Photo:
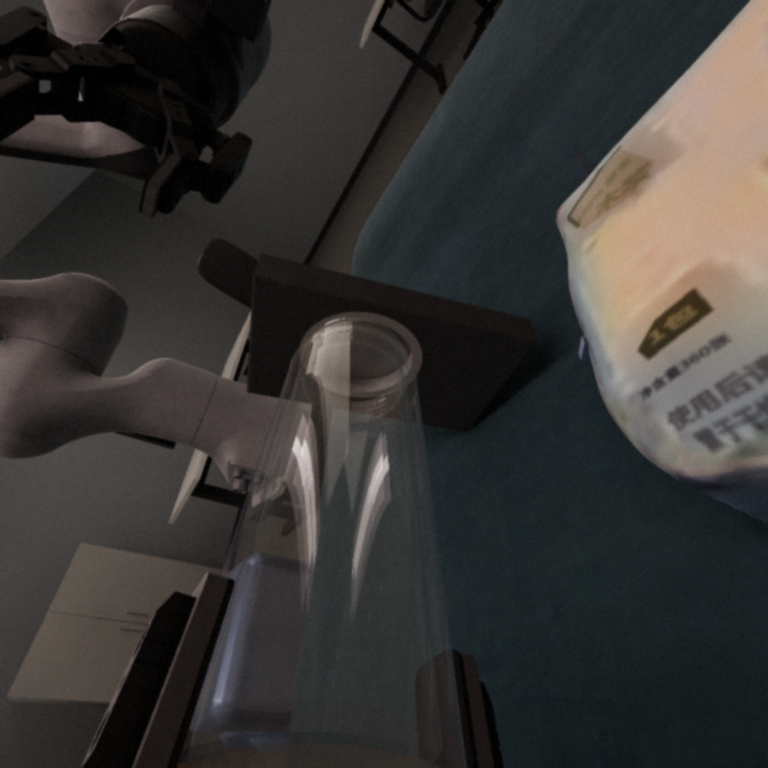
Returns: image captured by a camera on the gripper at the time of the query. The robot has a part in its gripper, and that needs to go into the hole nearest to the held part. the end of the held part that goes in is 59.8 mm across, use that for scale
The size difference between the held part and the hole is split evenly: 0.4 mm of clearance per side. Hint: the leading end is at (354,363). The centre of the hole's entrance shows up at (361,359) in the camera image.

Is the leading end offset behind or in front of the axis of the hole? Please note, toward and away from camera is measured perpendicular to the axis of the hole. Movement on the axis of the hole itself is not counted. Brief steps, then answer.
Leading end at (354,363), hole at (361,359)
Gap along the axis ≈ 9.3 mm
Pushed straight in, it lands at (355,351)
Its miss has a component of 7.5 px toward the viewer
Scale that way ≈ 1.19 px/mm
Offset = 7.5 / 1.19 = 6.3 mm
Answer: In front
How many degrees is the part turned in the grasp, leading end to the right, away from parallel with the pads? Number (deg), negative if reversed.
0
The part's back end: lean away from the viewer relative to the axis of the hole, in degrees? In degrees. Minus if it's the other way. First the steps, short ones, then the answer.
If it were straight, the part would be seen about 47° from end-on
It's seen about 31° from end-on
Its back end leans 47 - 31 = 16° toward the viewer, so its leading end points away from the viewer
Answer: -16
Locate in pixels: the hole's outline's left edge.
(309,354)
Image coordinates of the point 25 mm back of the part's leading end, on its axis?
(352,387)
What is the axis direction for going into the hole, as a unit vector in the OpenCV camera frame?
[0.02, -0.76, 0.65]
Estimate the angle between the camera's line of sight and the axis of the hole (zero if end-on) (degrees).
46°
